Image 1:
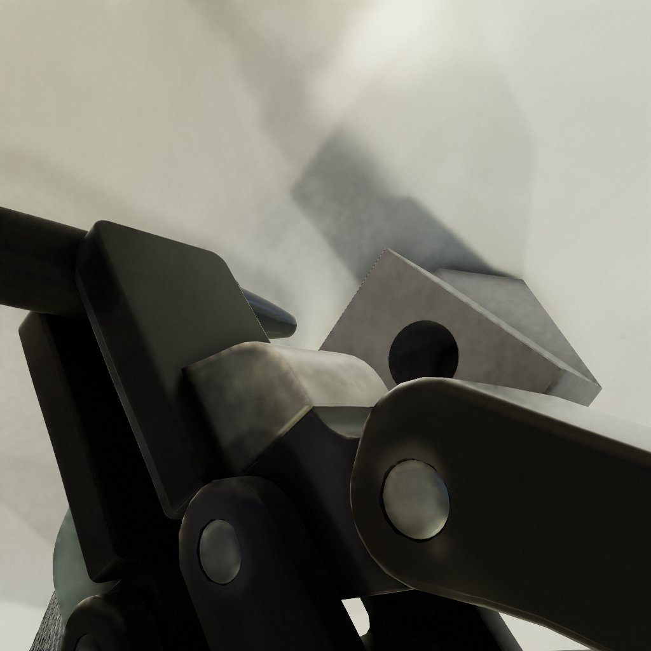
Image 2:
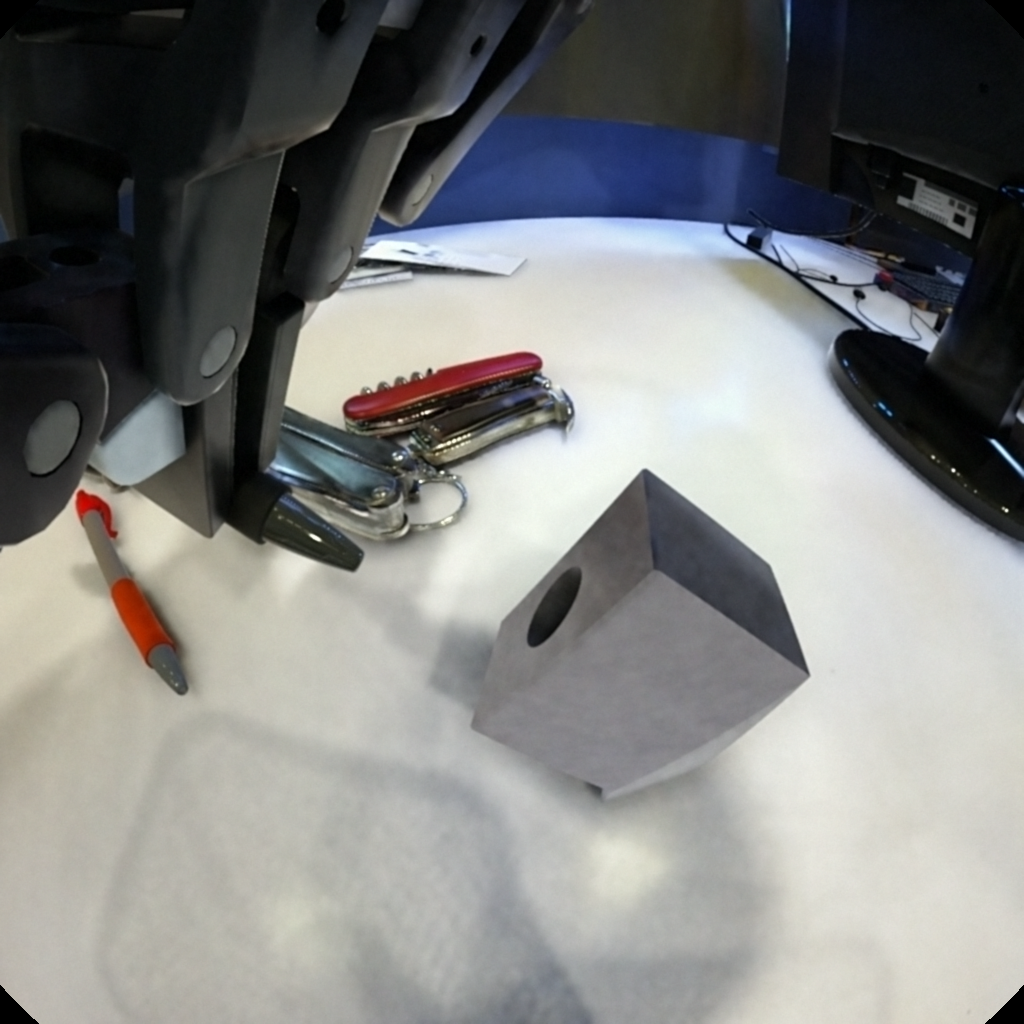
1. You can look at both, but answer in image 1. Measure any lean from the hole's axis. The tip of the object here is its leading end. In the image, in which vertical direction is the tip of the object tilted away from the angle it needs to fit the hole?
Up

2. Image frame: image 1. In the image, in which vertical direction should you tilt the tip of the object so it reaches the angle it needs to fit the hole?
Down

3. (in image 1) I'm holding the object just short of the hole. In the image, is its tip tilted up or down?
Up

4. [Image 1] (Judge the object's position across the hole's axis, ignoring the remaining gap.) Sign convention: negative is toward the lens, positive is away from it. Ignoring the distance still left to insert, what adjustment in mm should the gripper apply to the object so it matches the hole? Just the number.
-11.2

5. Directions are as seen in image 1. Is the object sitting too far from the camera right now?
Yes

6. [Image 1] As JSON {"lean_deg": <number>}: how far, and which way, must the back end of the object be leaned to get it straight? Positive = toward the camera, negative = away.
{"lean_deg": 4.2}

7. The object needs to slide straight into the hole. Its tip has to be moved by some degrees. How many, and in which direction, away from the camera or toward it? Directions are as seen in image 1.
4.2 degrees, away from the camera.
